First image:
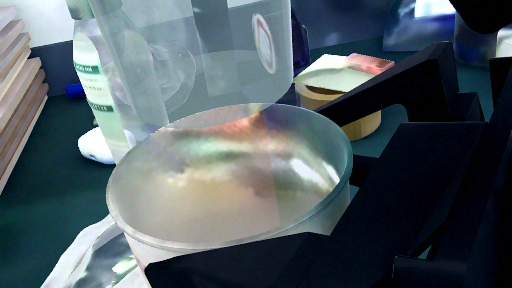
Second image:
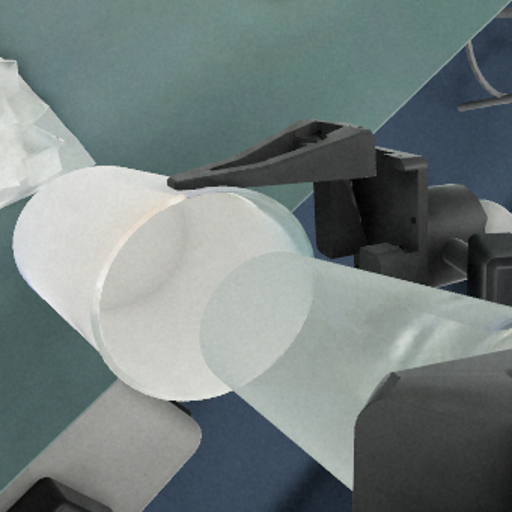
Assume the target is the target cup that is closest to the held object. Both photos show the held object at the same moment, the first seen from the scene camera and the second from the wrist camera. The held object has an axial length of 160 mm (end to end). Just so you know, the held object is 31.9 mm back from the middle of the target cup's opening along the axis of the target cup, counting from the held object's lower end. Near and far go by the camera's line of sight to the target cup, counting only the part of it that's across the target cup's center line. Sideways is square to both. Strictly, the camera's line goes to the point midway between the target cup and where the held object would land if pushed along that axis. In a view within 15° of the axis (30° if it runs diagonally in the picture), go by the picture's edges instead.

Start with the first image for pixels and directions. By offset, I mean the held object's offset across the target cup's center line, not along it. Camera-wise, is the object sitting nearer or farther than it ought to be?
nearer
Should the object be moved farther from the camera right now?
Yes
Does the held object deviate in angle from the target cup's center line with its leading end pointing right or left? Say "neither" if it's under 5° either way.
neither
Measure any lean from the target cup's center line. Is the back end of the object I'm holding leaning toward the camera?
Yes.
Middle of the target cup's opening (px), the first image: (228, 161)
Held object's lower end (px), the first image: (211, 84)
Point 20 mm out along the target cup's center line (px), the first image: (217, 112)
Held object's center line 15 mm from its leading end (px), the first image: (202, 40)
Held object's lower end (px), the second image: (270, 319)
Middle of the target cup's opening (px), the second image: (221, 293)
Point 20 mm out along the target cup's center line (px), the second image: (246, 306)
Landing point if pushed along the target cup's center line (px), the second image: (227, 297)
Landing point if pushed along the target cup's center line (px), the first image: (230, 166)
